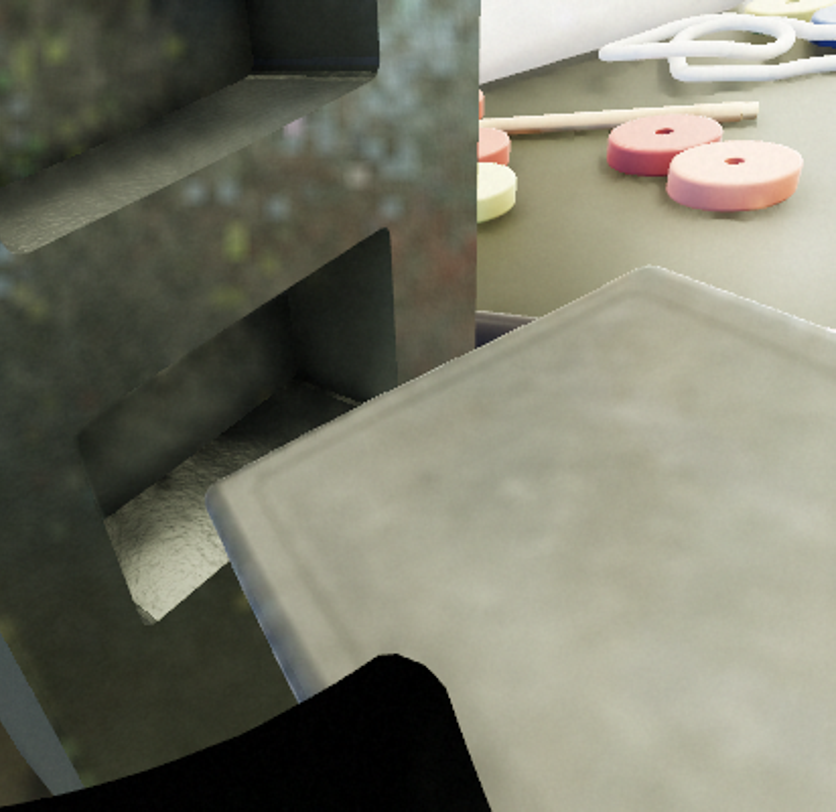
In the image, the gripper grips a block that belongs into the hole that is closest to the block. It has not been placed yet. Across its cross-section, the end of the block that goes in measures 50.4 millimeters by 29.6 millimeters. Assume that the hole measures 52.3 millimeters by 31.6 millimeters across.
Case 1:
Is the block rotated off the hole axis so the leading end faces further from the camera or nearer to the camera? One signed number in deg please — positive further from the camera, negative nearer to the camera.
19
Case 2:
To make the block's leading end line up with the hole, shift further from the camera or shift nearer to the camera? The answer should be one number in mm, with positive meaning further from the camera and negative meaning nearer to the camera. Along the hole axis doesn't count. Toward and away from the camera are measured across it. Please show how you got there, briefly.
Leading end at [447, 471], hole at [270, 420]
Gap along the axis ≈ 22.9 mm
Pushed straight in, it lands at [286, 404]
Its miss has a component of 7.4 px further from the camera
Scale that way ≈ 4.74 px/mm
Offset = 7.4 / 4.74 = 1.6 mm
Final answer: -1.6
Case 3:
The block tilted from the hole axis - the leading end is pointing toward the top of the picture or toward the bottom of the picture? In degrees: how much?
17° up
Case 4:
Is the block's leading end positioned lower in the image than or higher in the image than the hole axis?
higher
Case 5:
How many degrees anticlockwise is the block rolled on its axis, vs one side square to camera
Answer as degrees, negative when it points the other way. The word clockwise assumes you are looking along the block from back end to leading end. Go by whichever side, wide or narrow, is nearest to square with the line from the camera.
-24
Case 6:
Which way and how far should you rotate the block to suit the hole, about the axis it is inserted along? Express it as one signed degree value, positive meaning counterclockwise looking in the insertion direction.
-8°
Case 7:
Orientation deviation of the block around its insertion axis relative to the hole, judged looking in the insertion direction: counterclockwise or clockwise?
counterclockwise
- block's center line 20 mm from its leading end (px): [584, 601]
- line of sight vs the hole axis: 53°
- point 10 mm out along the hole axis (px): [333, 449]
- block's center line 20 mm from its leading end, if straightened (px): [650, 557]
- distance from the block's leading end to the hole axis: 3.1 mm
